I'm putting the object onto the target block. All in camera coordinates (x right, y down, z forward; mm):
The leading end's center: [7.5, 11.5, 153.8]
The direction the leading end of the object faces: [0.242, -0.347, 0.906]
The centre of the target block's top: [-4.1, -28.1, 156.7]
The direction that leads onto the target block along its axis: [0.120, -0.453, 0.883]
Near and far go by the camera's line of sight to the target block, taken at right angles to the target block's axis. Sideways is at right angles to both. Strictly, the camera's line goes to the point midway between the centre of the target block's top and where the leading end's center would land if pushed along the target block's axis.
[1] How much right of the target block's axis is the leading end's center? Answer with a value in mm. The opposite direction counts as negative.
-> 21.6
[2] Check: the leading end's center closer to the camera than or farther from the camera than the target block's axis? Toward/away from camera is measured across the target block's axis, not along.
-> farther
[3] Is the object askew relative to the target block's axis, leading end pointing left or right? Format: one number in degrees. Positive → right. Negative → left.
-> 8
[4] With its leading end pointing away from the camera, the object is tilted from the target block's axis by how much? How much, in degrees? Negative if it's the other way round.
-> 4
